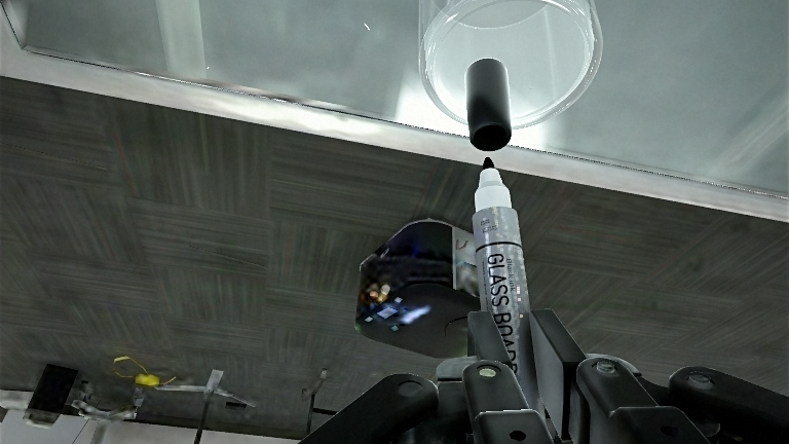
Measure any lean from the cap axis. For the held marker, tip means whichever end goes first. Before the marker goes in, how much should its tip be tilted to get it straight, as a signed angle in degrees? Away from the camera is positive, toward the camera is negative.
+11°
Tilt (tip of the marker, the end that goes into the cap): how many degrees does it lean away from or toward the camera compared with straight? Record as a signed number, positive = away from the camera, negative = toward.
-11°
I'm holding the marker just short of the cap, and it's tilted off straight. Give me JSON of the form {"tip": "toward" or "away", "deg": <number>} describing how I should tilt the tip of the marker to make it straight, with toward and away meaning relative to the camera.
{"tip": "away", "deg": 11}
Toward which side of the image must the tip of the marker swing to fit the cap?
Right
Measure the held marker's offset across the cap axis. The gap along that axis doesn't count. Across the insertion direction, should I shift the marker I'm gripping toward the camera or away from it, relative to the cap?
I should shift it away from the camera.
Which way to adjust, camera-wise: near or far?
Far.
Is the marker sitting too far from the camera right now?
No
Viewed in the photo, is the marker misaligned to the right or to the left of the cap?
Left
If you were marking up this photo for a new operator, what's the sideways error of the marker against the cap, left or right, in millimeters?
Left, 2 mm
